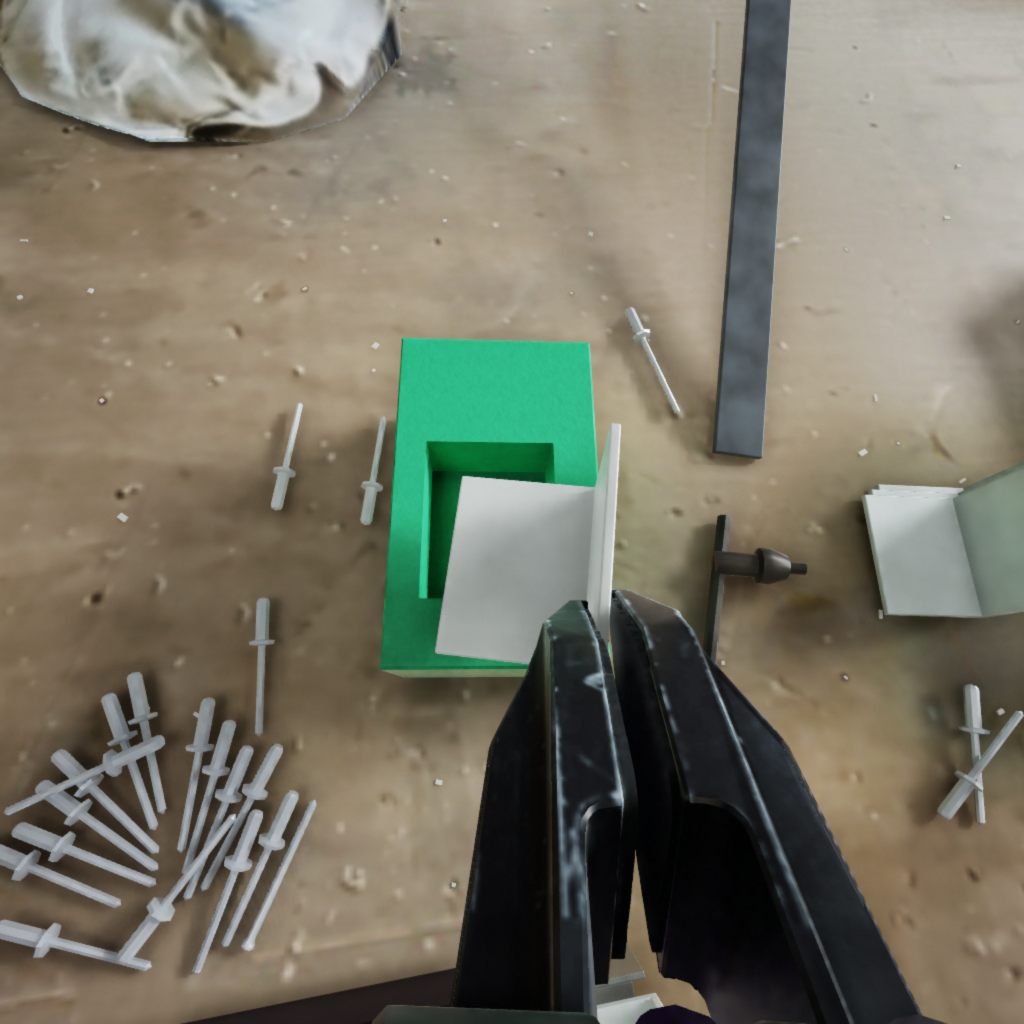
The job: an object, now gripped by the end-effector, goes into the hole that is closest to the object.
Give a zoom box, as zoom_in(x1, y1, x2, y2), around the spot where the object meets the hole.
zoom_in(360, 400, 820, 860)
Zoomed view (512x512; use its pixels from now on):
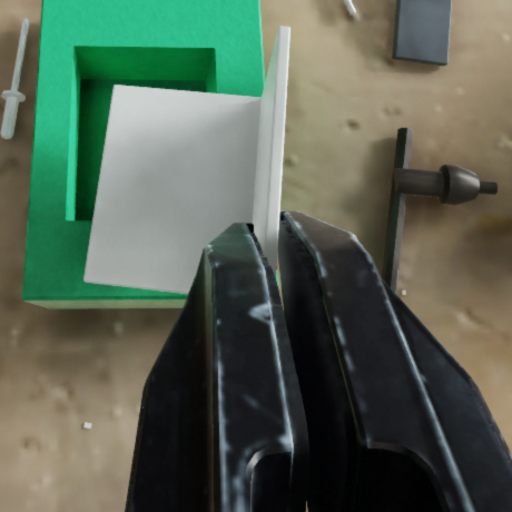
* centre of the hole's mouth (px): (144, 129)
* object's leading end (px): (180, 187)
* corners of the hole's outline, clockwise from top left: (73, 45), (215, 48), (221, 220), (65, 220)
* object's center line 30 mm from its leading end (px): (174, 145)
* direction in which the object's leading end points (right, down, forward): [0.05, 0.32, 0.94]
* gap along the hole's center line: 12.0 mm
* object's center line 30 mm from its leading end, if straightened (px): (194, 145)
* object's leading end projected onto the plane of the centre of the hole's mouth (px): (177, 200)

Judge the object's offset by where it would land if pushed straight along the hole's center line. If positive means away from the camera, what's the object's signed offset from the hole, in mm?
-15.5 mm

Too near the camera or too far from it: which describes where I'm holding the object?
Too near the camera.

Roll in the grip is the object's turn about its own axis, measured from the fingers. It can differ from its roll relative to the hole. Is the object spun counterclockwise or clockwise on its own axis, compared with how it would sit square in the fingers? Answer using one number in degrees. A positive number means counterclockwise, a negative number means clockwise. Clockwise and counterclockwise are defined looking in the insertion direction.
-5.9

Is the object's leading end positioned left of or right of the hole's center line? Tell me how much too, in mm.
right, 9.8 mm

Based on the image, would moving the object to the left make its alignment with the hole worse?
No

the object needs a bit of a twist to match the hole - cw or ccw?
ccw

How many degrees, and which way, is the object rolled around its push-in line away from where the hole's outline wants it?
7.1° clockwise.

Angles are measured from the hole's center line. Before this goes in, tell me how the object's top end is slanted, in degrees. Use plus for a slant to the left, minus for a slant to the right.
+6.0°

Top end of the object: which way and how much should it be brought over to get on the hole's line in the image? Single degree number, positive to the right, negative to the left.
6.0°
